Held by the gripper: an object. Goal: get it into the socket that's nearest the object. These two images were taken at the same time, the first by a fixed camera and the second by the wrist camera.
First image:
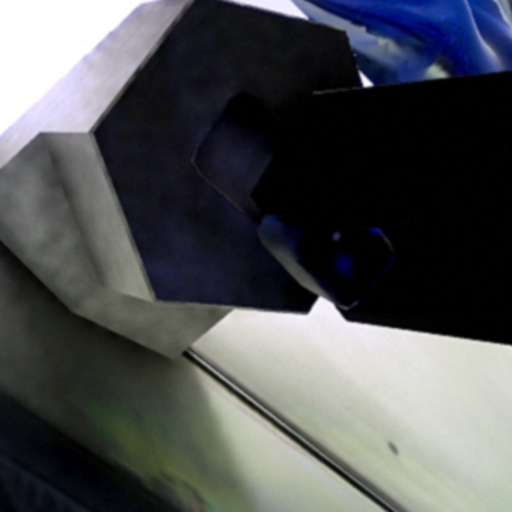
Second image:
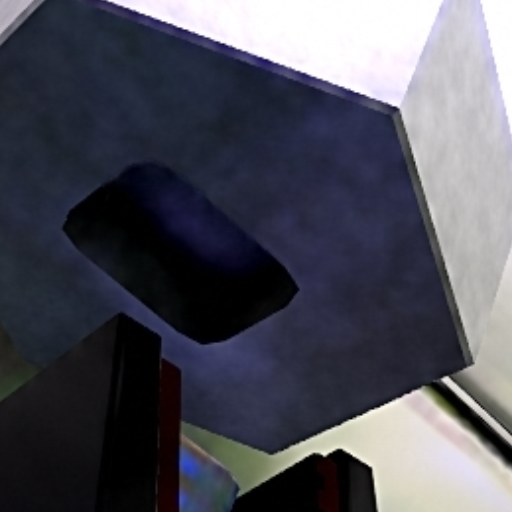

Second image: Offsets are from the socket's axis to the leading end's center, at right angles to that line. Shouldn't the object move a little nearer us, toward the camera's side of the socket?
Yes
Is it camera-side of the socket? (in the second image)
No.
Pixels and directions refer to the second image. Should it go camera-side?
Yes.
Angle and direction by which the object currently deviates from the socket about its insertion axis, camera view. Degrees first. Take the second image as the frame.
5° clockwise
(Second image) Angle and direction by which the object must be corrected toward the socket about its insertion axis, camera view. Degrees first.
5° counterclockwise
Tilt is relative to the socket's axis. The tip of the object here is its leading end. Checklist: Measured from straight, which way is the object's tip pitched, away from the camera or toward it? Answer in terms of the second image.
The tip is pitched 9° toward the camera.
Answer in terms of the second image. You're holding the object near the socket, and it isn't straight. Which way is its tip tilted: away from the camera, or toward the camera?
toward
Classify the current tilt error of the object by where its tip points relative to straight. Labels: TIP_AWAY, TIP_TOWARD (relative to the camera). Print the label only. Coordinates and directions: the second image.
TIP_TOWARD
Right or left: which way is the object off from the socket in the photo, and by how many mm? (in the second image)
Right, 5.4 mm
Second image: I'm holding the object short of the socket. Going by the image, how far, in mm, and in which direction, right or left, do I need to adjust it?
5.4 mm, left
